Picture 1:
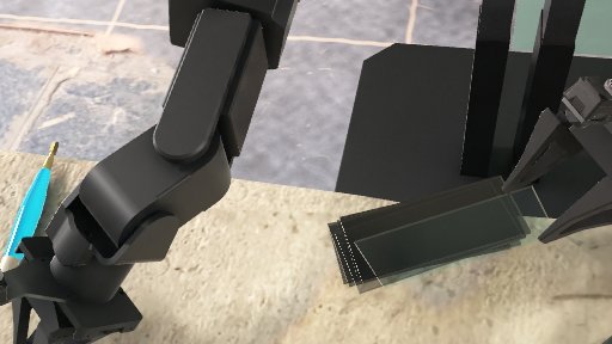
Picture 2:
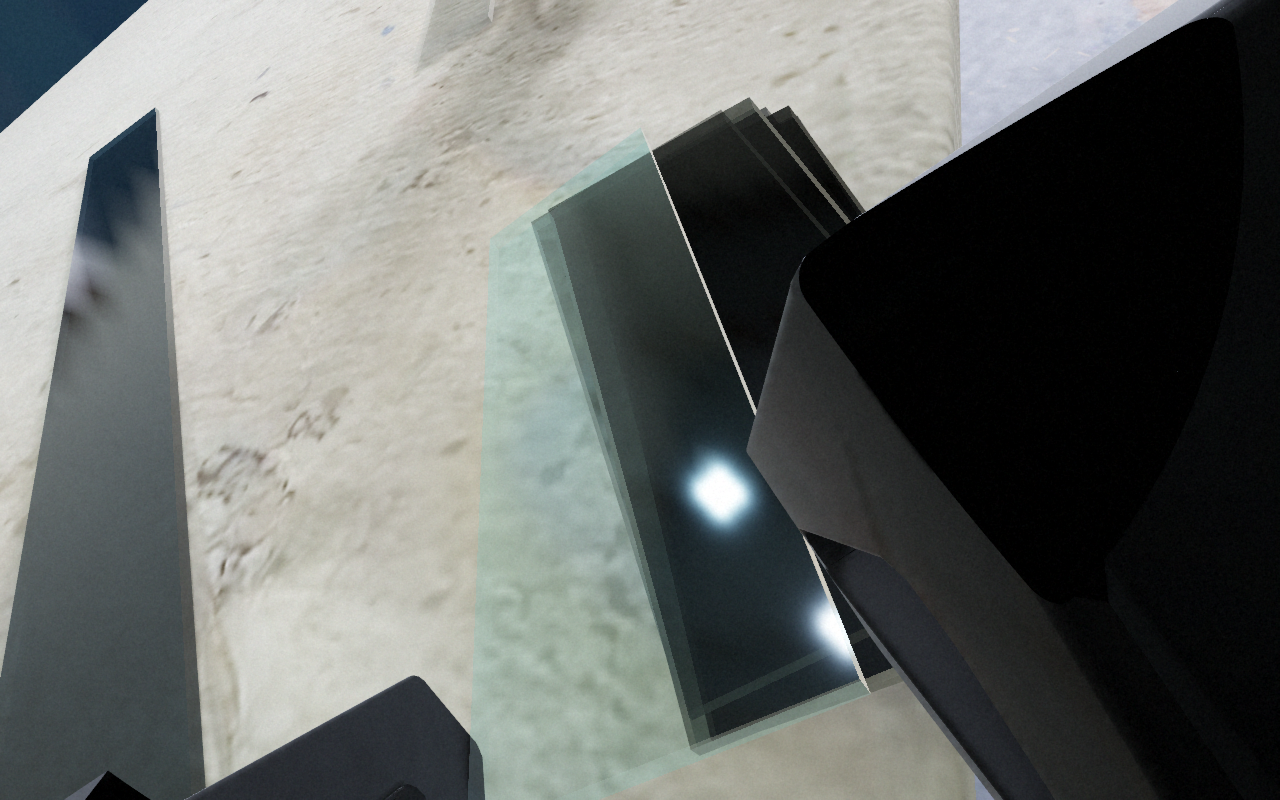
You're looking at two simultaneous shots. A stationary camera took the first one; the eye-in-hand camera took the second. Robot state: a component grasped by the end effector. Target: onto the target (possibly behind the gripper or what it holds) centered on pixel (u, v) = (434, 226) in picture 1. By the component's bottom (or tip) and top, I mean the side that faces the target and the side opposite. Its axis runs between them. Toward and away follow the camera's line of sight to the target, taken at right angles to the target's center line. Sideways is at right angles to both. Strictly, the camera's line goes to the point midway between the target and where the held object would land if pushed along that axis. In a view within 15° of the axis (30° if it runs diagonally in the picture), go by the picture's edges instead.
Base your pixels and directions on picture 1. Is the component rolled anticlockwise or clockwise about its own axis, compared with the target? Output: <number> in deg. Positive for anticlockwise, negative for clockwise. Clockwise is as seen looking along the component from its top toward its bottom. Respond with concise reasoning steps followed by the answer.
Across its bottom, its midline runs from [362, 267] to [543, 210]
Matched to the target, that would run from [363, 270] to [541, 208]
So it's rolled about 2° clockwise
Answer: -2
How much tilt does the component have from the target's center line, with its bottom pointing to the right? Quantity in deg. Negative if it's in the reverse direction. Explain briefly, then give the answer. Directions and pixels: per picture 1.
Bottom at [452, 239]
10 mm back along its center line: [452, 234]
If it were straight, that would be at [453, 233]
The difference has a component of 1.0 px to the left
At about 1.22 px/mm, that's 1.0 / 1.22 = 0.8 mm
Its top leans asin(0.8 / 10) = 5° that way, so its bottom points to the right
Answer: +5
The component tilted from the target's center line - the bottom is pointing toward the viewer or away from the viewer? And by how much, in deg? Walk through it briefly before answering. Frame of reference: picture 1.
If it were straight, the component would be seen about 31° from end-on
It's seen about 26° from end-on
Its top leans 31 - 26 = 5° toward the viewer, so its bottom points away from the viewer
Answer: Away, 5 degrees
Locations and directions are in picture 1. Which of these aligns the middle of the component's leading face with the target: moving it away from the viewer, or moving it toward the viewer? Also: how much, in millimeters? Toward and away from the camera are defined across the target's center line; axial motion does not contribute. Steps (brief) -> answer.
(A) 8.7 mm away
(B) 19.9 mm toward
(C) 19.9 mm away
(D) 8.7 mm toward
Picture 1: bottom at [452, 239], target at [434, 226]
Picture 2: bottom at [598, 354], target at [729, 320]
Let g be the gap along the axis, d the offset away from picture 1's camera, and s the offset to the right in picture 1
s ≈ 16.7 mm
In picture 1 it looks -9.9 mm out along the axis: 0.53 g + 0.85 d - 0.02 s = -9.9
In picture 2 it looks 5.9 mm out along the axis: 0.73 g - 0.3 d - 0.61 s = 5.9
Solving: g = 13.9 mm, d = -19.9 mm
Answer: C
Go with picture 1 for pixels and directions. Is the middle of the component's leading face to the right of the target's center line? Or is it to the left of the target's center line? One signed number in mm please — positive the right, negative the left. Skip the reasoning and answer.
+16.7
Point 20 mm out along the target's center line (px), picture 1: [435, 213]
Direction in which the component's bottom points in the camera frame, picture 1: [0.19, 0.52, 0.83]
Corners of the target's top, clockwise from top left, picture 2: [546, 210], [749, 95], [1138, 569], [689, 755]
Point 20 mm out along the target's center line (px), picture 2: [693, 251]
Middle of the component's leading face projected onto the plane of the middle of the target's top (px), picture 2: [628, 395]
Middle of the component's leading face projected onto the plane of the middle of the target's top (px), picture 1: [451, 247]
